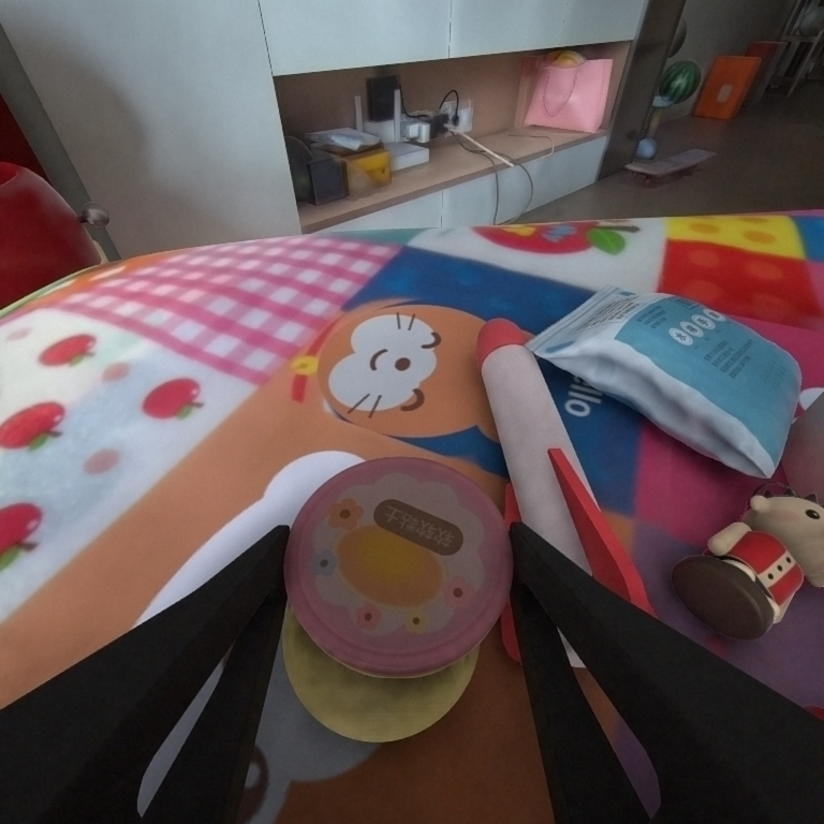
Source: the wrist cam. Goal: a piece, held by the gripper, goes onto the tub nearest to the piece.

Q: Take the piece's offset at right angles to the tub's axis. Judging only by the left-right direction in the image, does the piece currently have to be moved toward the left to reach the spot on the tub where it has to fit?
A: Yes
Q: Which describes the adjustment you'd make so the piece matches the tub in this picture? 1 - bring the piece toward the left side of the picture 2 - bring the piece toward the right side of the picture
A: 1
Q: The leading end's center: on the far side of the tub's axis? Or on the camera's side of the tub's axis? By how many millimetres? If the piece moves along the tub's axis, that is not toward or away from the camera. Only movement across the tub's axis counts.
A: 11.5 mm to the far side
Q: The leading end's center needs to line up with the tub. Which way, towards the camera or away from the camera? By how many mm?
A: 11.5 mm towards
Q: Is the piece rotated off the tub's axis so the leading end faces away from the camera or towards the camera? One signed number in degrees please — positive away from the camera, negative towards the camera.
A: -1
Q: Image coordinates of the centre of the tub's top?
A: (382, 617)
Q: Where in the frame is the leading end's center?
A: (399, 557)
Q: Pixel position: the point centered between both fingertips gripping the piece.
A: (399, 542)
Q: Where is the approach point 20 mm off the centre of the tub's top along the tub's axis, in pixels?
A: (378, 587)
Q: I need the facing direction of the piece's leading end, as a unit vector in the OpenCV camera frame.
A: [-0.01, 0.72, 0.69]
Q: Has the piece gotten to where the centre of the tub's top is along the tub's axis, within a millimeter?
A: no
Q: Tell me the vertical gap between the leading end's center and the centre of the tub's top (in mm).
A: 9.8
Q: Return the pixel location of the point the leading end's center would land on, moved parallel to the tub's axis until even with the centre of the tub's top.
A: (400, 573)
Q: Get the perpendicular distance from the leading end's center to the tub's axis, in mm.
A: 12.8
